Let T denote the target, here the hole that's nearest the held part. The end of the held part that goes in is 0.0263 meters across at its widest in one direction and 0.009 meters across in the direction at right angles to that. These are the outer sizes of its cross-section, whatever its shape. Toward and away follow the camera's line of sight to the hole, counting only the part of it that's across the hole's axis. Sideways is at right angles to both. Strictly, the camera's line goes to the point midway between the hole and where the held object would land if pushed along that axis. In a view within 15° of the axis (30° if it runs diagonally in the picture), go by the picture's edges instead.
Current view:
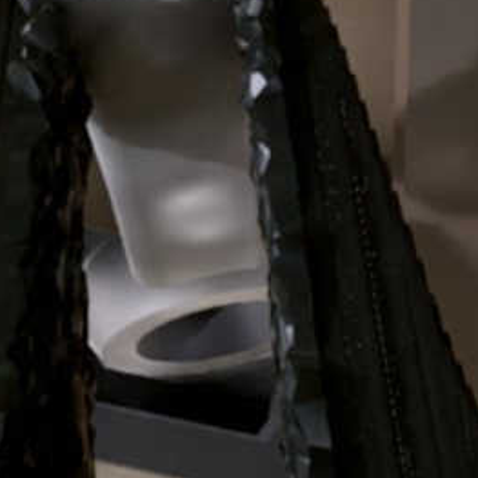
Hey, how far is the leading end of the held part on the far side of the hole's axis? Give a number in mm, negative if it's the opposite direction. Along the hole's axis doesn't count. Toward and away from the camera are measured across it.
-3.8
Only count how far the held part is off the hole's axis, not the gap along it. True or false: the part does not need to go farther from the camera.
False
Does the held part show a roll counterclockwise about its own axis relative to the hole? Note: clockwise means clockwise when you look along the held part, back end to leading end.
Yes
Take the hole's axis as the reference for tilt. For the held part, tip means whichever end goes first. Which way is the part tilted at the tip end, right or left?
Left
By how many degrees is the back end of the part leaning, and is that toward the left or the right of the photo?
3.4°, toward the right.
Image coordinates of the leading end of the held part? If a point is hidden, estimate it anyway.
(216, 327)
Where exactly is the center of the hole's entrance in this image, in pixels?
(159, 371)
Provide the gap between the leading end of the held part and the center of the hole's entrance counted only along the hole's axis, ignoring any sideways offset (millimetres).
18.7 mm
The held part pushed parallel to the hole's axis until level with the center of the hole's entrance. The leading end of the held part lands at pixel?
(233, 371)
